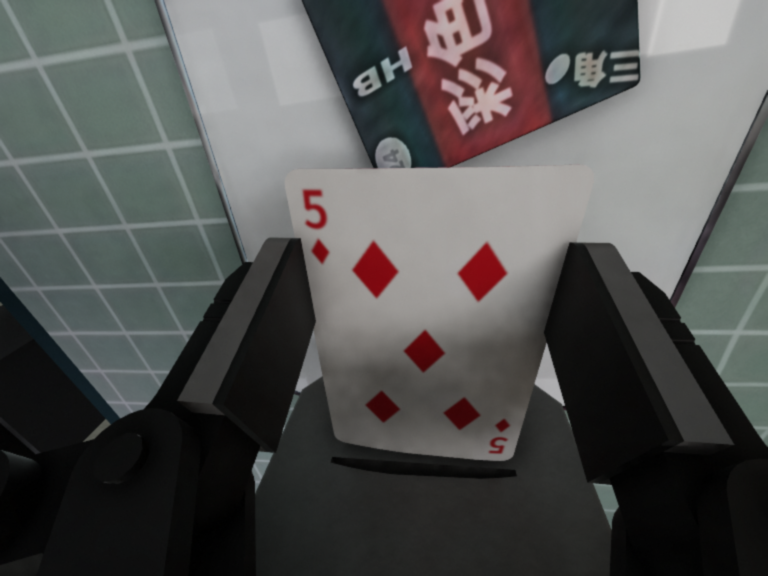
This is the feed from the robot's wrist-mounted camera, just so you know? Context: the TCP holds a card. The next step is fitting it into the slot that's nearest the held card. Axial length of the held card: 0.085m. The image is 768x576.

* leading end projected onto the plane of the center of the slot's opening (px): [420, 459]
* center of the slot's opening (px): [419, 469]
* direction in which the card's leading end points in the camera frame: [0.03, 0.85, 0.52]
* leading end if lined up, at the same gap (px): [419, 462]

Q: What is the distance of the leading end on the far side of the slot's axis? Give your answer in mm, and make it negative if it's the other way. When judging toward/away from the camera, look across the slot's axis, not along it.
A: +3

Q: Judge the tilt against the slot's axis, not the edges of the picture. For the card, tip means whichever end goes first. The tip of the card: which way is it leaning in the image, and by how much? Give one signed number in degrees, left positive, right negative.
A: 3°
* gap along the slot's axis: 4 mm
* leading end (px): [419, 452]

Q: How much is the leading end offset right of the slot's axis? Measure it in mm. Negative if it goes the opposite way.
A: 0
